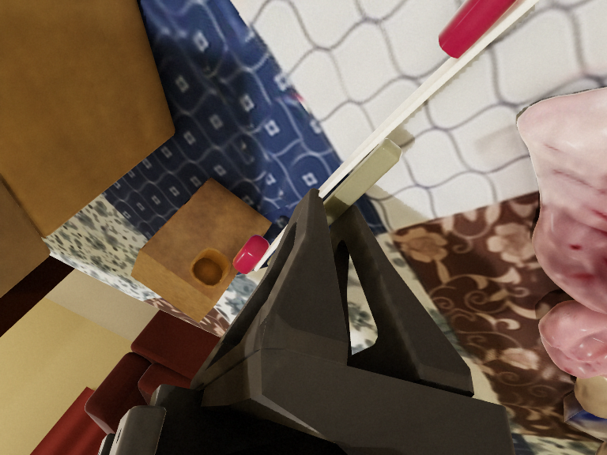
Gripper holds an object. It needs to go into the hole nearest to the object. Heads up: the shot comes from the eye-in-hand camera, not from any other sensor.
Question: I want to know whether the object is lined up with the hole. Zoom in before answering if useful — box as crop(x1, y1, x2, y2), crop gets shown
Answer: crop(170, 180, 310, 320)
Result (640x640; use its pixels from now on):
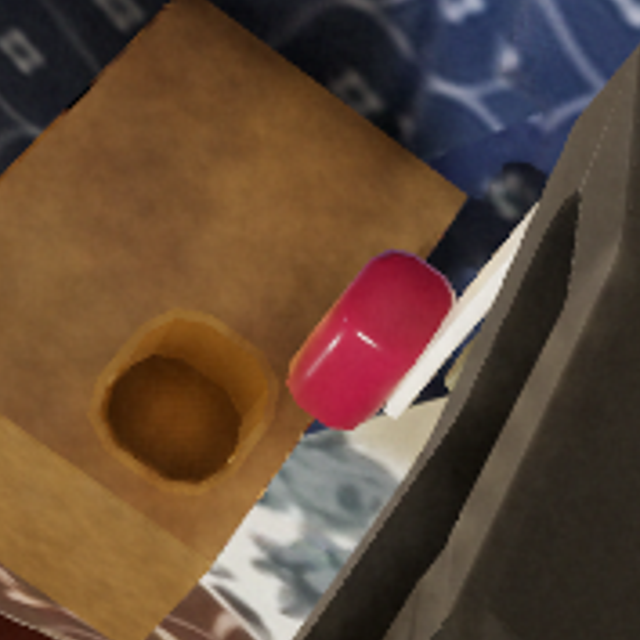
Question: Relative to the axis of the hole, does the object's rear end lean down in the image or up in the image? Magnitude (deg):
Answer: 0 degrees
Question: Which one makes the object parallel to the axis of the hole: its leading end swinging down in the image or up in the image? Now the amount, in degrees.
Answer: 0 degrees
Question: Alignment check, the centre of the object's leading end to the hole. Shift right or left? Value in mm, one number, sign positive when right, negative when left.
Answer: -15.5
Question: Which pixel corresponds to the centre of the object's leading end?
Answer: x=338, y=377
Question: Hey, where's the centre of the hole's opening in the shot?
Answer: x=186, y=399
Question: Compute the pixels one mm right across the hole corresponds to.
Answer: 8.7
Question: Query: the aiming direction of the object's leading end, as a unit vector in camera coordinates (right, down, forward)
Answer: [-0.47, 0.46, 0.75]
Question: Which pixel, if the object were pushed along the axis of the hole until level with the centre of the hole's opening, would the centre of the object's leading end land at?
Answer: x=317, y=401
